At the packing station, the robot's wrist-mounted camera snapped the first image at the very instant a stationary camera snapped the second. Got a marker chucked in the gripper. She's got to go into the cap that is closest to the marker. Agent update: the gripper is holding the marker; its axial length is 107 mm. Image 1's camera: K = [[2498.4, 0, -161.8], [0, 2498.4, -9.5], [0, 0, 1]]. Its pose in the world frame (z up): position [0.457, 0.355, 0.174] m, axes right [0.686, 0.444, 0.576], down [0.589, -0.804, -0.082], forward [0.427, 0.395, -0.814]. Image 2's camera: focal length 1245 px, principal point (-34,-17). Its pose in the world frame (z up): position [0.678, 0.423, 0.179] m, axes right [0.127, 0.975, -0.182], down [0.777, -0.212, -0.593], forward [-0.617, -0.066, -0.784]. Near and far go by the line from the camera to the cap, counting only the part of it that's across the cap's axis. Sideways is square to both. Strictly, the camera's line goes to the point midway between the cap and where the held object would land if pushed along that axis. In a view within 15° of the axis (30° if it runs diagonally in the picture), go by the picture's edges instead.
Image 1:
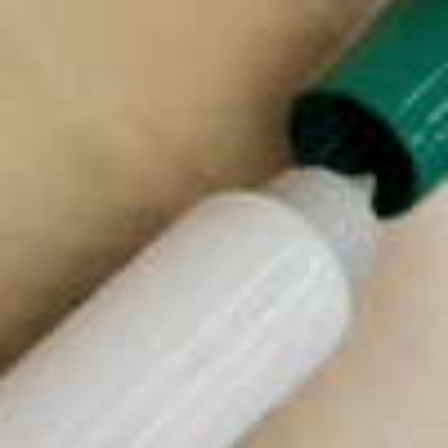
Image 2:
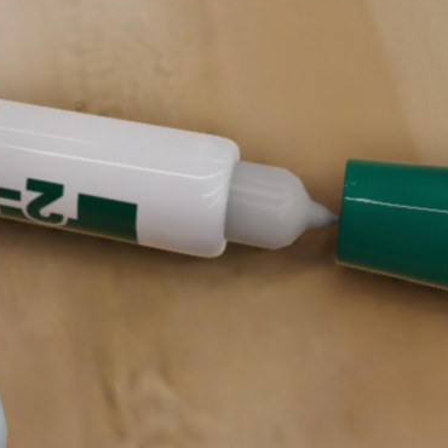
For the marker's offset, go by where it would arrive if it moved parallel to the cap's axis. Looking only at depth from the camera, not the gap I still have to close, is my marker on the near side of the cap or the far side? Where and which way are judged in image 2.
It's on the near side.
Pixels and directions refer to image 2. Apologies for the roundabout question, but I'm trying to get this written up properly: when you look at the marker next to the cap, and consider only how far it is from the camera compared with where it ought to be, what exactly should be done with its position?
Move it farther from the camera
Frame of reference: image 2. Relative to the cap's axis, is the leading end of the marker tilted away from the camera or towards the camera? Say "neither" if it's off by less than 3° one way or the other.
neither
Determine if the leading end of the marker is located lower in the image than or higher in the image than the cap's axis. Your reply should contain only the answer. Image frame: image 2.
Lower
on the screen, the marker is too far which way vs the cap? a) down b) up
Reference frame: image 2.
a
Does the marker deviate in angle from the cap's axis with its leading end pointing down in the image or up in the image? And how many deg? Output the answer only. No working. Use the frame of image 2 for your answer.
Down, 1°
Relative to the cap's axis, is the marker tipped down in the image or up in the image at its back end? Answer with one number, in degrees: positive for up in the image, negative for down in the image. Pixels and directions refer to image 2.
1
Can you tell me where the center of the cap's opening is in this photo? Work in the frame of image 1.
(350,155)
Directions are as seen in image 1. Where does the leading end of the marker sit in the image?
(371,177)
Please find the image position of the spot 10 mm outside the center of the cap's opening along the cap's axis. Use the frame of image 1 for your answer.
(288,214)
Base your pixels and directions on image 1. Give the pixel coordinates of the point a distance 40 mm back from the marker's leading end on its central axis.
(103,427)
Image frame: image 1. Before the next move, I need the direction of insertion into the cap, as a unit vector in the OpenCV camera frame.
[0.68, -0.51, 0.53]
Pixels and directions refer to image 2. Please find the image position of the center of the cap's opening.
(341,210)
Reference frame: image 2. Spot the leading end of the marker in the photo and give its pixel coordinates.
(337,219)
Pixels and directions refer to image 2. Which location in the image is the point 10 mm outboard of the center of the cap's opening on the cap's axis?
(269,198)
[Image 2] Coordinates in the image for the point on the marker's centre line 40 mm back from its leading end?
(64,169)
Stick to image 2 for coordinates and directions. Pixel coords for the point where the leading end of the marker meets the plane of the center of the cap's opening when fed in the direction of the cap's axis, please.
(339,219)
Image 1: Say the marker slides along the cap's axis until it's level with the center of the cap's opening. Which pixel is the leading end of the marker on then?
(373,175)
